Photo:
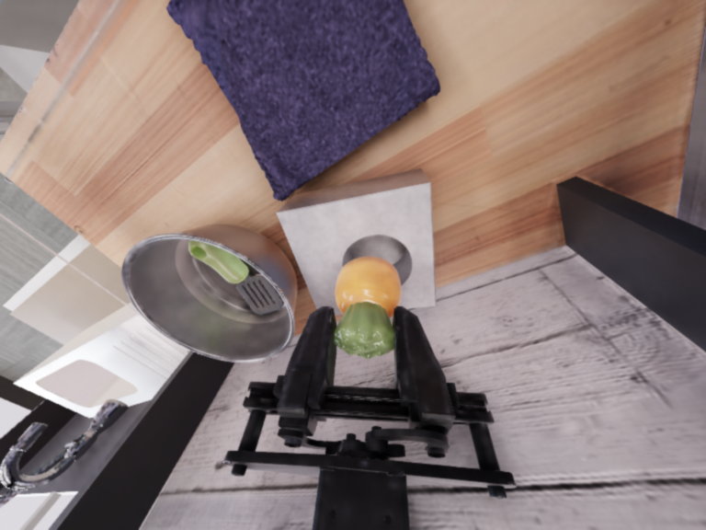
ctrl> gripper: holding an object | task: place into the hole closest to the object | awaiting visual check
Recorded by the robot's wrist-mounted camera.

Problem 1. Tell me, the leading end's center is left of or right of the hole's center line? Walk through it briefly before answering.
Leading end at [368, 276], hole at [376, 266]
Gap along the axis ≈ 2.7 mm
Pushed straight in, it lands at [369, 274]
Its miss has a component of 7.0 px left
Scale that way ≈ 1.58 px/mm
Offset = 7.0 / 1.58 = 4.4 mm
Answer: Left

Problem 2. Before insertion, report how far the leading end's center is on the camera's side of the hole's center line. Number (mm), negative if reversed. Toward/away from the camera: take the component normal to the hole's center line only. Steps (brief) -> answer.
Leading end at [368, 276], hole at [376, 266]
Gap along the axis ≈ 2.7 mm
Pushed straight in, it lands at [369, 274]
Its miss has a component of 7.7 px away from the camera
Scale that way ≈ 1.29 px/mm
Offset = 7.7 / 1.29 = 6.0 mm
Answer: -6.0

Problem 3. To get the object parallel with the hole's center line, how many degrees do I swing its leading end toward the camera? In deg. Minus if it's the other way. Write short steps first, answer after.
If it were straight, the object would be seen about 37° from end-on
It's seen about 47° from end-on
Its tail end leans 47 - 37 = 10° away from the camera, so its leading end points toward the camera
Answer: -10
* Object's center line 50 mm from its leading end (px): [364, 352]
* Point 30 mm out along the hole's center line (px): [375, 299]
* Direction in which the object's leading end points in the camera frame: [0.09, -0.69, 0.72]
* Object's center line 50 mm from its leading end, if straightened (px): [364, 342]
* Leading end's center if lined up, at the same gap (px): [376, 269]
